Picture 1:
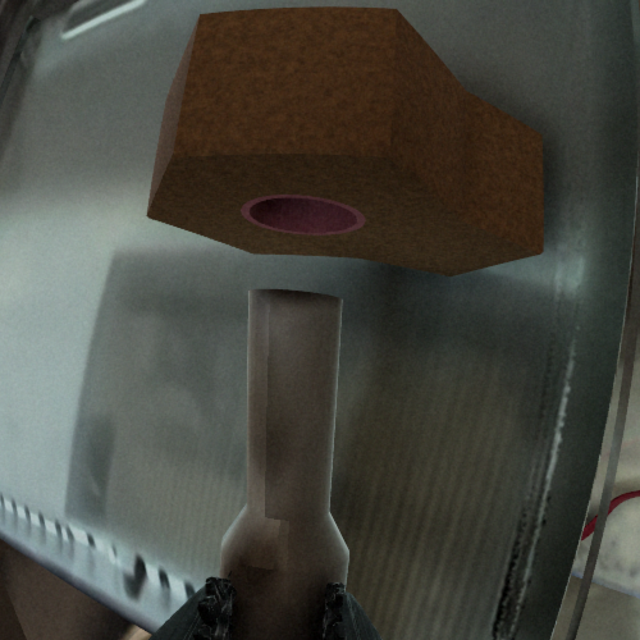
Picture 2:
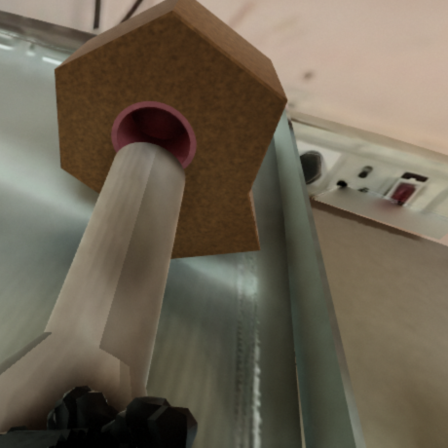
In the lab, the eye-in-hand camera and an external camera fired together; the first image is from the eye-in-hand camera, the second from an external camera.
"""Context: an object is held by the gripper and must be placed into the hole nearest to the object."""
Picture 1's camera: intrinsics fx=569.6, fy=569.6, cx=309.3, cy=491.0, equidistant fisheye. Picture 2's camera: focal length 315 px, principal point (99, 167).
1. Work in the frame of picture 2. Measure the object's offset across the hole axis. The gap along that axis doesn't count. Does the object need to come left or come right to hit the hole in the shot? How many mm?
Left, 1.1 mm
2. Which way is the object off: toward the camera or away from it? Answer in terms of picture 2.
Toward the camera, 1.7 mm.
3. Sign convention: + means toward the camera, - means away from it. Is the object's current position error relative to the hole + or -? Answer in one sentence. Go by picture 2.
The error is +.
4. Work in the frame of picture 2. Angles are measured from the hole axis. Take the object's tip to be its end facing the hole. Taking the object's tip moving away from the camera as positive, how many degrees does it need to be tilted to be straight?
4°
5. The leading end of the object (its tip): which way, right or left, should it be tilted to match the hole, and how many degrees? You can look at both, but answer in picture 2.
Left, 3°
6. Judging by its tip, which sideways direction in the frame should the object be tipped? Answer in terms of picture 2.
Left
